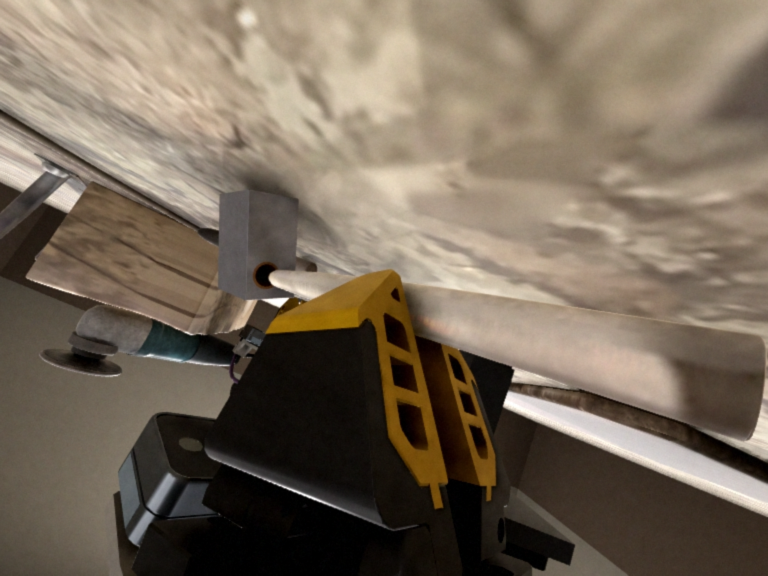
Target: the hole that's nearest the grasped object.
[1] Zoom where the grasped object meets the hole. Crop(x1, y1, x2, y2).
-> crop(220, 240, 320, 340)
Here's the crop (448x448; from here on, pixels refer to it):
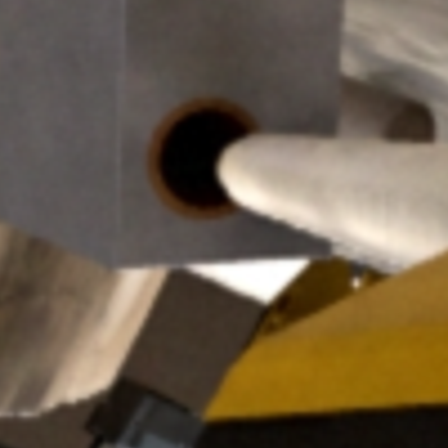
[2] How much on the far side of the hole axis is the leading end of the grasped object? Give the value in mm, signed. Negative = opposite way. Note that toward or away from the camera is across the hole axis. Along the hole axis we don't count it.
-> 4.1
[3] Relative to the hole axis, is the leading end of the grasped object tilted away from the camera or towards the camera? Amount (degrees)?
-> Towards, 1°
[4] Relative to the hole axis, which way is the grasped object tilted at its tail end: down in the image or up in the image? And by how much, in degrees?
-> Up, 1°
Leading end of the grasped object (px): (240, 166)
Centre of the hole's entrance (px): (208, 159)
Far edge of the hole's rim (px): (254, 171)
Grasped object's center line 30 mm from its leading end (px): (374, 197)
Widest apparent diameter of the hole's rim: 101 px
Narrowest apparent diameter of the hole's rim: 96 px
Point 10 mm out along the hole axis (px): (247, 169)
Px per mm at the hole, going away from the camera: 8.0
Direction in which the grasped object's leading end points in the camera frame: [-0.72, -0.13, 0.68]
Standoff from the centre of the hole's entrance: 0.1 mm
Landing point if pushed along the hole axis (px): (240, 166)
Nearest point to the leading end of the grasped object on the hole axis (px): (209, 159)
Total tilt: 2°
